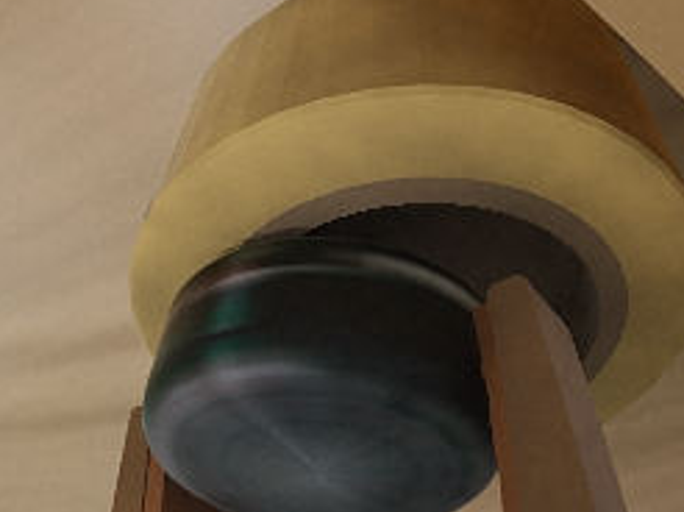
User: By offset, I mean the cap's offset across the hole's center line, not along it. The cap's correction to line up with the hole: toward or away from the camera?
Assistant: Toward

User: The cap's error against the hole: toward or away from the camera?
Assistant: Away

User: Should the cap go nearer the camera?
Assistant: Yes

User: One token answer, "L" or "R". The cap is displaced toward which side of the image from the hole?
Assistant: L

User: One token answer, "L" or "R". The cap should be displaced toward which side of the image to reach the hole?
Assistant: R

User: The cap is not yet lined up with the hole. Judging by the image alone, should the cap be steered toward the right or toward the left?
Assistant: Toward the right
